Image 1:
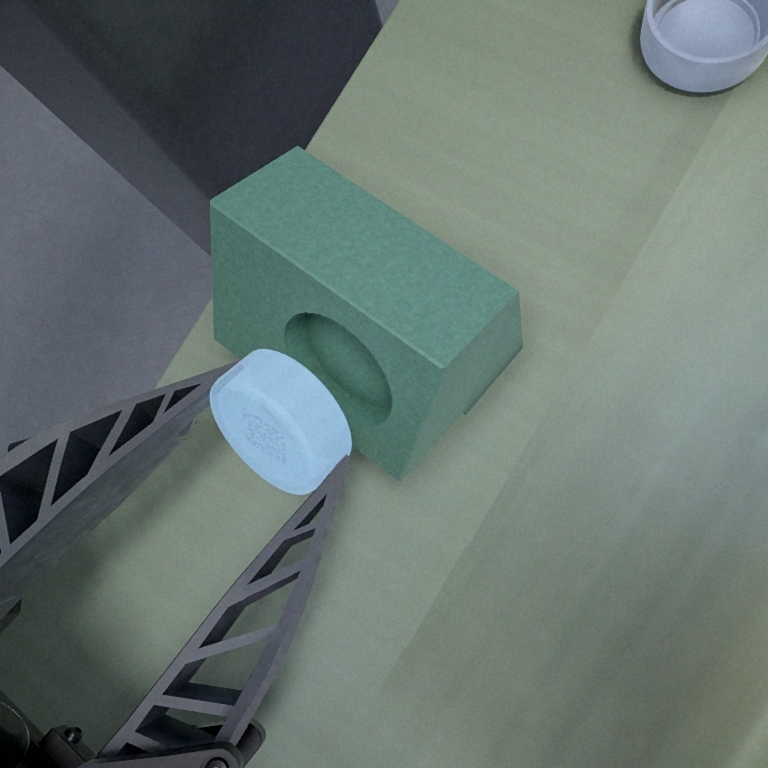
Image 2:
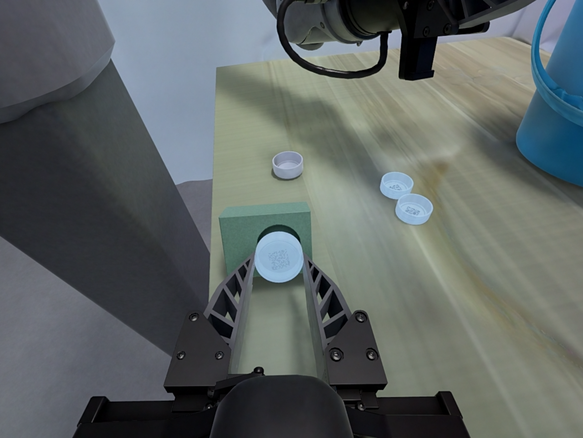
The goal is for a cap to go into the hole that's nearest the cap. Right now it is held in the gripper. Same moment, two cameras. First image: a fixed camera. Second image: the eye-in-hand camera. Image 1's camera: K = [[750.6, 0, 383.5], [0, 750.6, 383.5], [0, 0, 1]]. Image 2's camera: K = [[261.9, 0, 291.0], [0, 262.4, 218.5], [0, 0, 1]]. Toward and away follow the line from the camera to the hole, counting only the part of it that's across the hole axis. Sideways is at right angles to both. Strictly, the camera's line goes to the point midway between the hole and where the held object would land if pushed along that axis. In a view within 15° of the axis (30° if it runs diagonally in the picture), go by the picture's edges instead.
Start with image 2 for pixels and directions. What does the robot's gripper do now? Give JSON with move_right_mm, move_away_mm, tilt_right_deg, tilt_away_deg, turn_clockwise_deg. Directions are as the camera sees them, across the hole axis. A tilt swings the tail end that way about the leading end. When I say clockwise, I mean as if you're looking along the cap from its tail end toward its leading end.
{"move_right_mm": -0.1, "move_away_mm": -0.1, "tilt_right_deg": 0, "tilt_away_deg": 1, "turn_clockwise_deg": 0}
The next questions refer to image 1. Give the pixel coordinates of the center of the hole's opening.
(336, 371)
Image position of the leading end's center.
(297, 407)
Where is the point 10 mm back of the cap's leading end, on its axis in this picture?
(267, 434)
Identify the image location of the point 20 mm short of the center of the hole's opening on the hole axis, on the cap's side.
(279, 423)
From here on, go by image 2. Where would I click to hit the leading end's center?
(279, 253)
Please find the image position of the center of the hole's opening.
(278, 245)
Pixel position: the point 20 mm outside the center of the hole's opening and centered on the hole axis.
(278, 257)
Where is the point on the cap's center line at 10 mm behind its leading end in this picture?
(279, 259)
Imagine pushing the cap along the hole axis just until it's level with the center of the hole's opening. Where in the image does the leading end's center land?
(279, 245)
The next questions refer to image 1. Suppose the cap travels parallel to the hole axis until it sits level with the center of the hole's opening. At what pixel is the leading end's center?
(336, 372)
